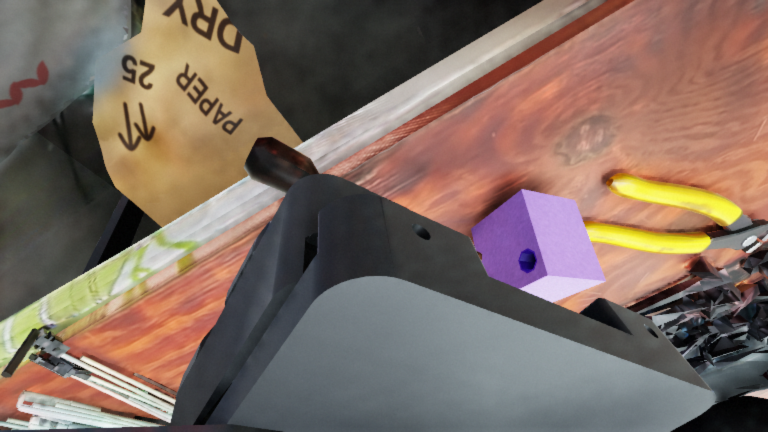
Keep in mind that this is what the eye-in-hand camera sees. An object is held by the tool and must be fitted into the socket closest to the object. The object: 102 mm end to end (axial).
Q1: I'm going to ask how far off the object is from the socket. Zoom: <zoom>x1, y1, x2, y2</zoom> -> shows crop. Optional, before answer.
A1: <zoom>440, 220, 540, 320</zoom>
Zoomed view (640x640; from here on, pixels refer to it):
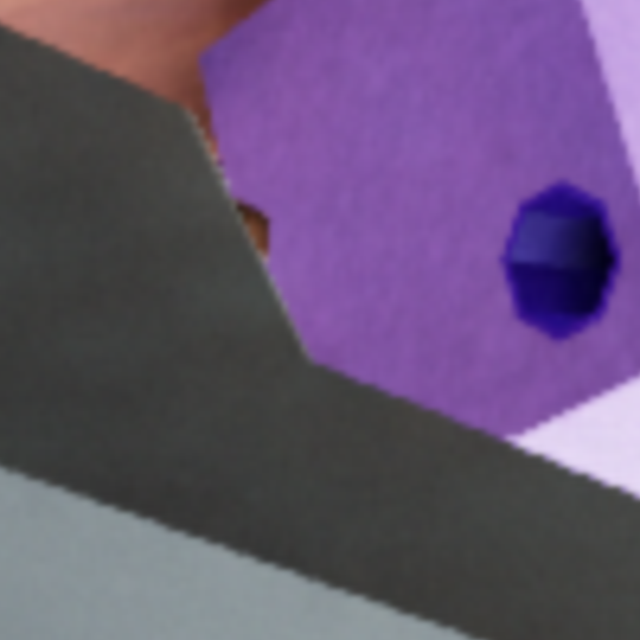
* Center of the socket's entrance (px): (559, 260)
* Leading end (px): (234, 256)
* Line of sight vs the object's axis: 57°
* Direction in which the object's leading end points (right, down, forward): [0.86, 0.41, 0.30]
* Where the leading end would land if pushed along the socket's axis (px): (552, 291)
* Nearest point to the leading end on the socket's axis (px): (241, 223)
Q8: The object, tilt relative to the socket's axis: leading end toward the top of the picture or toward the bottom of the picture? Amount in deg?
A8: 17° down
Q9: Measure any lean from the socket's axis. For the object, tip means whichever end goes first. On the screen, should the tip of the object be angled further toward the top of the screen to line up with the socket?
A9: Yes
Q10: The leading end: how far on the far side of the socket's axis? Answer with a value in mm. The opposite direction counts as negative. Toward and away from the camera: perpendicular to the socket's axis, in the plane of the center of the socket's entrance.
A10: 0.5
